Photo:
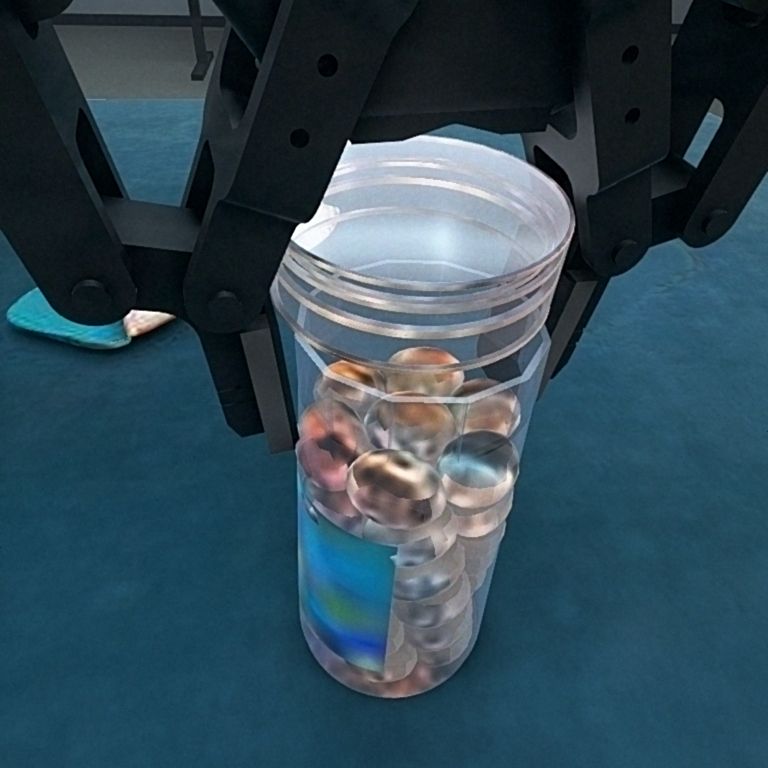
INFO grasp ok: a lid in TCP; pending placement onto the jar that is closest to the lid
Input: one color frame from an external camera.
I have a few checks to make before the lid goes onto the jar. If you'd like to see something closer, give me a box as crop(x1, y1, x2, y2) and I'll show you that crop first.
crop(160, 90, 570, 500)
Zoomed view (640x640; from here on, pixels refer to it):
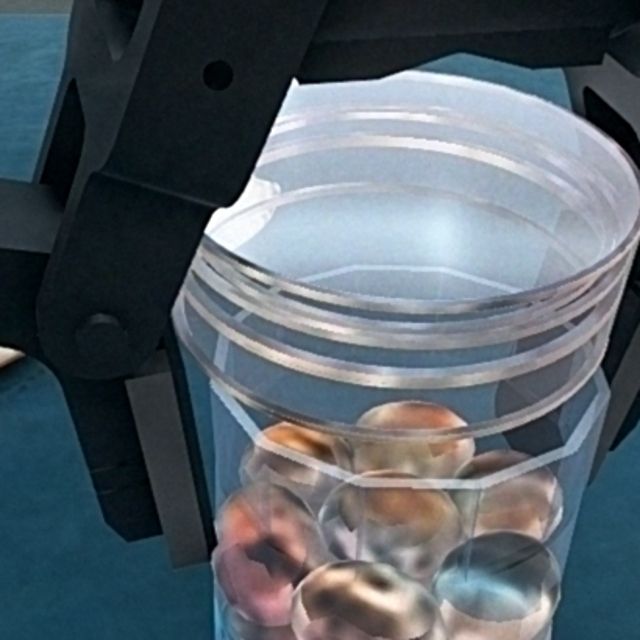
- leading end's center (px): [390, 296]
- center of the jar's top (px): [408, 359]
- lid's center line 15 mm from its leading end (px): [399, 189]
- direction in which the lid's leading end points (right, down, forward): [-0.04, 0.71, 0.70]
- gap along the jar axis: 3.9 mm
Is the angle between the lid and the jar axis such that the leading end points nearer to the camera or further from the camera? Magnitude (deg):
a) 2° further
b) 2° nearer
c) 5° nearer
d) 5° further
d
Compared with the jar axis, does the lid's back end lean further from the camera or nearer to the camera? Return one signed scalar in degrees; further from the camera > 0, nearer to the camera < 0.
-5
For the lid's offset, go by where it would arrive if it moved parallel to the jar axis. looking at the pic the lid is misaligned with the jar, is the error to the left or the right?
to the left
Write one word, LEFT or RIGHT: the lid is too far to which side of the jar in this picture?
LEFT
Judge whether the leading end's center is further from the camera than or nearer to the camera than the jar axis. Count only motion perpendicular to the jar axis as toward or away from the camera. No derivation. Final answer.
further
